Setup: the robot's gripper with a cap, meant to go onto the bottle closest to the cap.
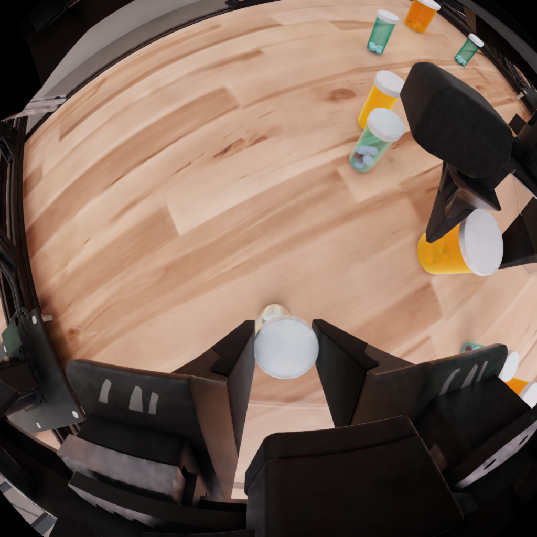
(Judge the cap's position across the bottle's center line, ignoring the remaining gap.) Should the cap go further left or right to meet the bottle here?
left

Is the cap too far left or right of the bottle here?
right

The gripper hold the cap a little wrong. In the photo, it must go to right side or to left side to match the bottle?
Left side
